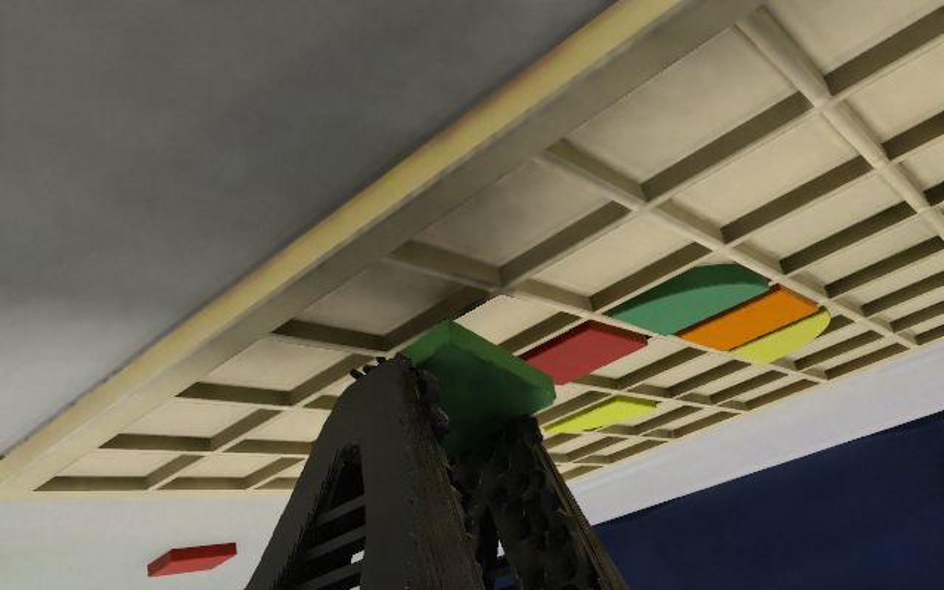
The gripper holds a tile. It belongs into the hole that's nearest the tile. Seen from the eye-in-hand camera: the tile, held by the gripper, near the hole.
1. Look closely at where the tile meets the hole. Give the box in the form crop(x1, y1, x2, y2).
crop(150, 70, 640, 560)
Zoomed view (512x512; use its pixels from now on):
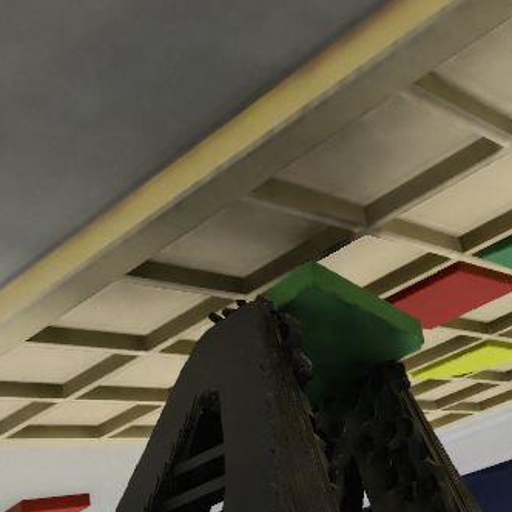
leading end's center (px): [312, 329]
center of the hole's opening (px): [242, 252]
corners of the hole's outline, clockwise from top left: [123, 274], [238, 197], [357, 231], [246, 295]
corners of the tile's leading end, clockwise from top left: [200, 339], [310, 257], [421, 320], [313, 388]
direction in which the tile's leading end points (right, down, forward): [-0.11, -0.74, 0.67]
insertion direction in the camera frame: [-0.23, -0.89, 0.40]
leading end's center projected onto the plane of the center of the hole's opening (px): [294, 253]
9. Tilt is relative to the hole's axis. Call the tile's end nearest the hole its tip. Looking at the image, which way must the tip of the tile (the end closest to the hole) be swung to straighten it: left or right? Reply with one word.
left
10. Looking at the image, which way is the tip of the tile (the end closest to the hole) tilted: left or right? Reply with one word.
right
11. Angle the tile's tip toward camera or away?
toward
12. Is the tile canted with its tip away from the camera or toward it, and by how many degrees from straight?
Tip away from the camera, 18°
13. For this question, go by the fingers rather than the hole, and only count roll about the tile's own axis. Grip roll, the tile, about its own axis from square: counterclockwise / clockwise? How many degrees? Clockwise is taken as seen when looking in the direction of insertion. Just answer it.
clockwise, 1 degree
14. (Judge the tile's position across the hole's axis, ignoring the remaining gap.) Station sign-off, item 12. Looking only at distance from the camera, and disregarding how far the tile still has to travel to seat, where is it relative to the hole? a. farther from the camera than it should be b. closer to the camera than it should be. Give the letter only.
a
